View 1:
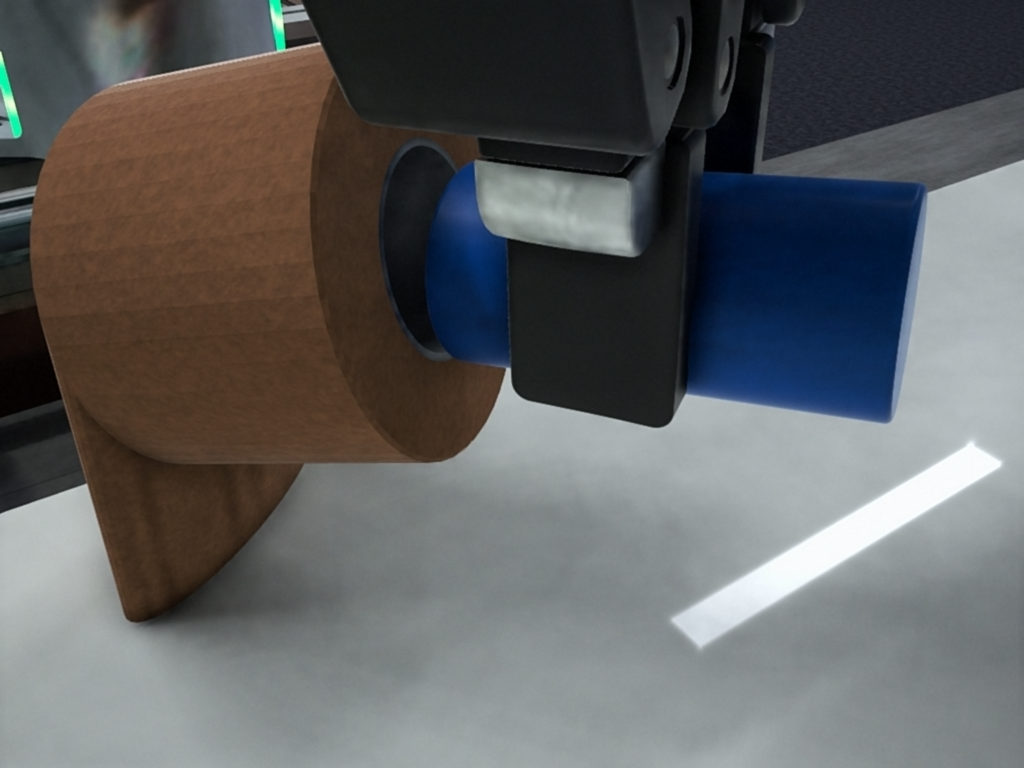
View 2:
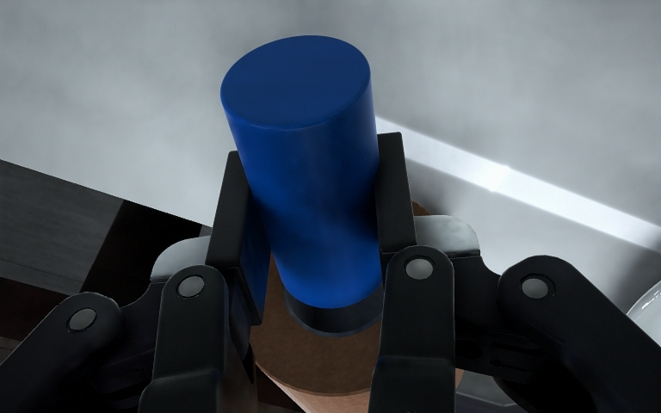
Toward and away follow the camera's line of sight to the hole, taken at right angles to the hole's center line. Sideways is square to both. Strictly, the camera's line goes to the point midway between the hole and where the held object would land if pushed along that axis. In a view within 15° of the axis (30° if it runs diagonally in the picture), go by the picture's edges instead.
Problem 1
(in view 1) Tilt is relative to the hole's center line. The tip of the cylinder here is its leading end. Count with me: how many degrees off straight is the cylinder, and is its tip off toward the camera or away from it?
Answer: 3 degrees, away from the camera.
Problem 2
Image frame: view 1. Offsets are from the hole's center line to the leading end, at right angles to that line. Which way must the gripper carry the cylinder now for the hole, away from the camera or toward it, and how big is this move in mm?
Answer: Toward the camera, 1.2 mm.
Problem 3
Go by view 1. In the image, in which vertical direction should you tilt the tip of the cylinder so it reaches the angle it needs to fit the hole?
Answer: Down
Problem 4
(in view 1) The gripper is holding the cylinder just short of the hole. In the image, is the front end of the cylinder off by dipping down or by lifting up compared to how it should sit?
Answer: up
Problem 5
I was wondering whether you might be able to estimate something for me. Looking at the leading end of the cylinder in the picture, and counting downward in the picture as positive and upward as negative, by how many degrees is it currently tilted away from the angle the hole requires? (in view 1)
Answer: -10°
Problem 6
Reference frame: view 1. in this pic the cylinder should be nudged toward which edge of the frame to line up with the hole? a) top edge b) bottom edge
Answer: a
